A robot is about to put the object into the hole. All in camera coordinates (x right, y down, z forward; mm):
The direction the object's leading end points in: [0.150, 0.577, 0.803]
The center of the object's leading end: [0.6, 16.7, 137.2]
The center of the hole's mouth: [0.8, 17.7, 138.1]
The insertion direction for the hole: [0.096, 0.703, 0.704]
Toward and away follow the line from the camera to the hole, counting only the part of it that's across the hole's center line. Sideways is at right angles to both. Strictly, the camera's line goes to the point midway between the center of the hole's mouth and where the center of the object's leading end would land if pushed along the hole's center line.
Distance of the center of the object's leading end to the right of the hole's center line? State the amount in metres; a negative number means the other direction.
0.000
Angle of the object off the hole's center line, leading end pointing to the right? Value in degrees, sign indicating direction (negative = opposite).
4
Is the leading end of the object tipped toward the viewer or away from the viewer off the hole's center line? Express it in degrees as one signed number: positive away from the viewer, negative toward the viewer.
9
